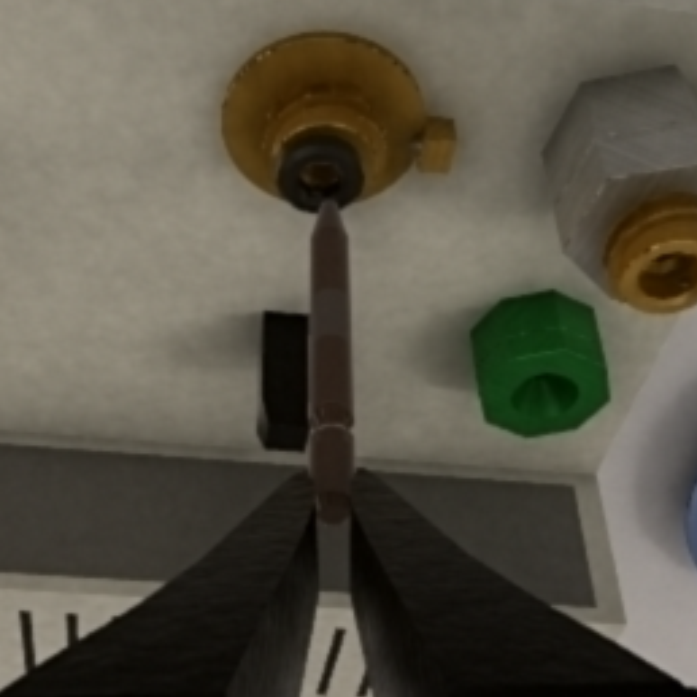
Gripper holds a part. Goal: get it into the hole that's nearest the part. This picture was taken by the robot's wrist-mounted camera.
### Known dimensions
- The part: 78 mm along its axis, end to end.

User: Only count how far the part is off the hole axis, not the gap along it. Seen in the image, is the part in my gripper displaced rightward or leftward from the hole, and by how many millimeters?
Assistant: Rightward, 1.5 mm
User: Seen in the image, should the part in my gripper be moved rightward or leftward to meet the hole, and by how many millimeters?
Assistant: Leftward, 1.5 mm
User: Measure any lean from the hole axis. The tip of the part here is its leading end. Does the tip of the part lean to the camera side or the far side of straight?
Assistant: It leans to the far side, by 2°.
